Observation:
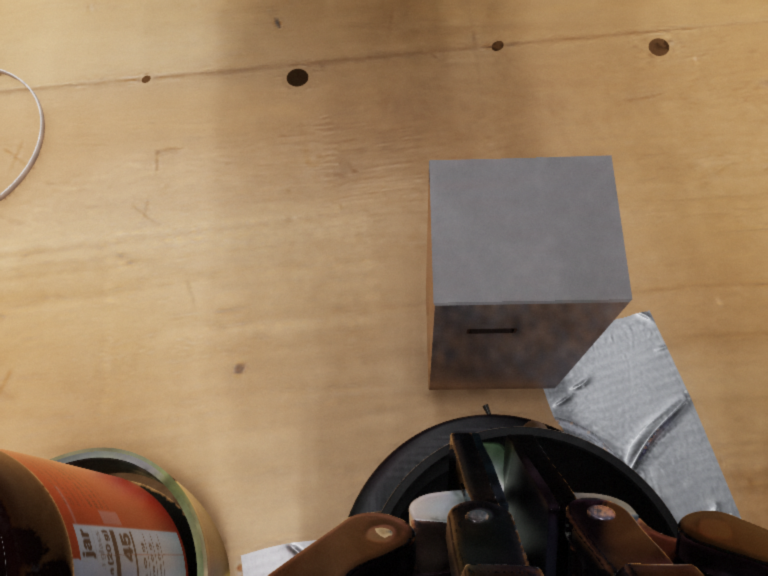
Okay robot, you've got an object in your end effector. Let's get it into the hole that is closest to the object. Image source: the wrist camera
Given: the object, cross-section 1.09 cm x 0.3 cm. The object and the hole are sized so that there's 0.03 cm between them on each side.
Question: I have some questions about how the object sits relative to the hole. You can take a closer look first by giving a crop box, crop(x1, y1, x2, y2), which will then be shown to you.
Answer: crop(390, 290, 570, 470)
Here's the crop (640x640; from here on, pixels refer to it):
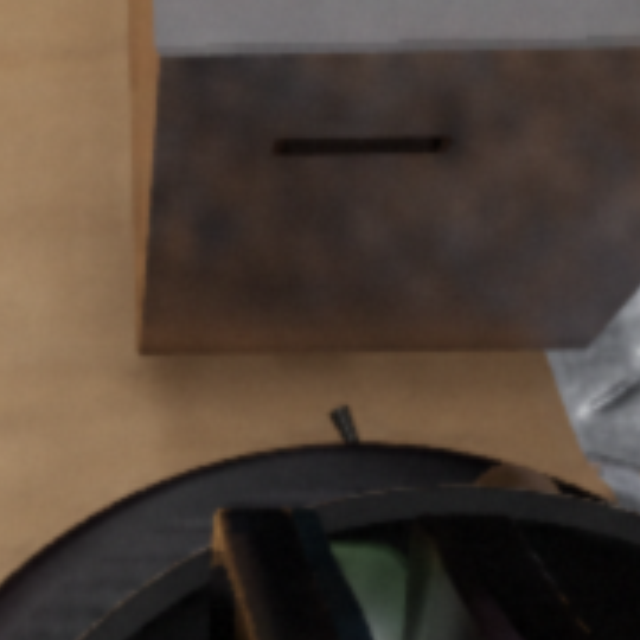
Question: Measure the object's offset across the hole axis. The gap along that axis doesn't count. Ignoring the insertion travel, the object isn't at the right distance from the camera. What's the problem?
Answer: It's too far from the camera.
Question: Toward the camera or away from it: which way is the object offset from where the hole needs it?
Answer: Away
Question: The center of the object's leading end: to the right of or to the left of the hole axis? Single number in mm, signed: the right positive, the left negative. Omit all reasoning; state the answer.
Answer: -3.0
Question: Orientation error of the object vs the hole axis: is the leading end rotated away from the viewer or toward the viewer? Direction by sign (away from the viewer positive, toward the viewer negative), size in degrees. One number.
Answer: -8
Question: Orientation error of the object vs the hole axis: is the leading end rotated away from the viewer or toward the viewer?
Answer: toward
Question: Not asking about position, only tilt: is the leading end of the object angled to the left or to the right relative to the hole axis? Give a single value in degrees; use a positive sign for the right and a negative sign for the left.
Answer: 1
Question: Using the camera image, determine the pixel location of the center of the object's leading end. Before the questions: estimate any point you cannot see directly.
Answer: [344, 540]
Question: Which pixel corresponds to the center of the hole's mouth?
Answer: [361, 146]
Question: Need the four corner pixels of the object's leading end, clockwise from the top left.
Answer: [277, 539], [404, 539], [412, 540], [282, 540]
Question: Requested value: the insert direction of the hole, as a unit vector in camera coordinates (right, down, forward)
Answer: [0.00, -0.93, 0.36]
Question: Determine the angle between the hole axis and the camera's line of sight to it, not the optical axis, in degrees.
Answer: 73 degrees
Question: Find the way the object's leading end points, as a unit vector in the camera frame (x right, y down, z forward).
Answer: [0.00, -0.98, 0.22]
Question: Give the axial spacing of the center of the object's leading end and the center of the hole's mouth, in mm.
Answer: 27.9 mm
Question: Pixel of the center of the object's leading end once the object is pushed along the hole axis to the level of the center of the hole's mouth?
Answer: [322, 167]
